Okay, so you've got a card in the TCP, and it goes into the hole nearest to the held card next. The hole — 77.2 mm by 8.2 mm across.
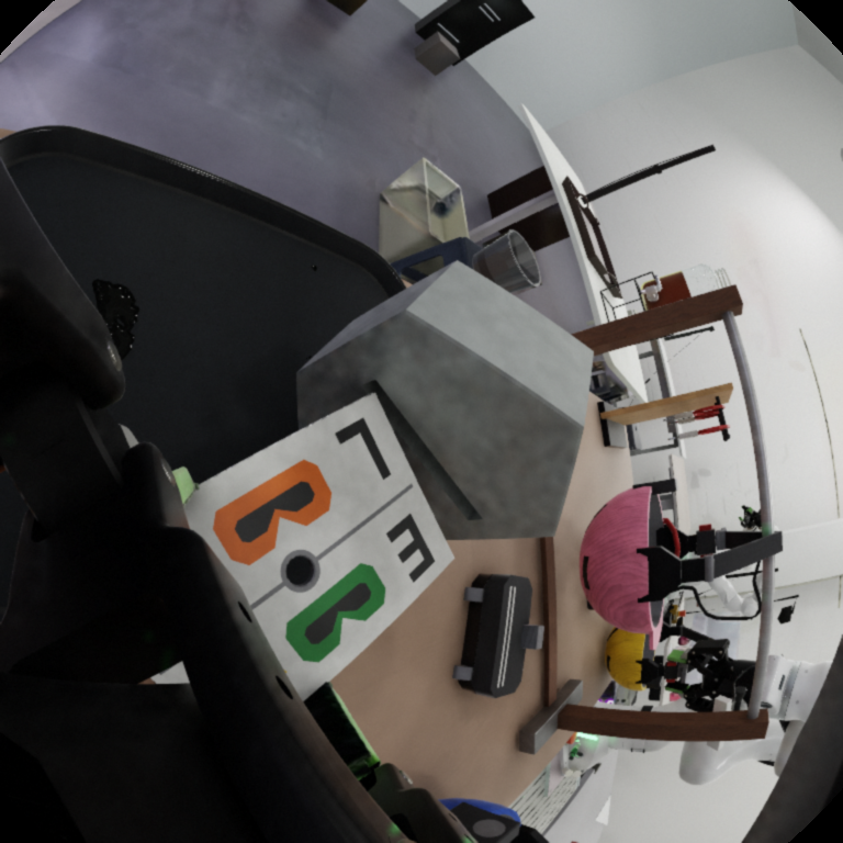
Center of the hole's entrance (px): (427, 459)
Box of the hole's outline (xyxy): [360, 379, 483, 520]
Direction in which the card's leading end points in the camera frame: [0.61, -0.40, 0.68]
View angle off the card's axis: 53.0 degrees
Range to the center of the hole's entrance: 15.0 cm
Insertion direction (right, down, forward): [0.40, -0.64, 0.65]
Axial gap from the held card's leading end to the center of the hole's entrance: 11.9 mm
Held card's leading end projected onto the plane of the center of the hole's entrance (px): (427, 458)
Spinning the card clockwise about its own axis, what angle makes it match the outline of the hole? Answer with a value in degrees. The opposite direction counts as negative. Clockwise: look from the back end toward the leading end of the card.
+1.9
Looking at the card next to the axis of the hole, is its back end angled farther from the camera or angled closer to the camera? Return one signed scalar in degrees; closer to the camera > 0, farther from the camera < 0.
+6.8
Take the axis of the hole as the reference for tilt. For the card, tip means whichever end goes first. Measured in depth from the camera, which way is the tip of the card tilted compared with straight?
Away from the camera
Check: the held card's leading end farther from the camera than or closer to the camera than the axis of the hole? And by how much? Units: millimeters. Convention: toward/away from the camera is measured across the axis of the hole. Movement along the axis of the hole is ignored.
0.5 mm closer
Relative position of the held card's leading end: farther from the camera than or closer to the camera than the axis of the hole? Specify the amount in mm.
0.5 mm closer
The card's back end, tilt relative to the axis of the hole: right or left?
Left
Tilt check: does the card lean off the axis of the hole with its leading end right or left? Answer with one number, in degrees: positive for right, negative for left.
+17.6
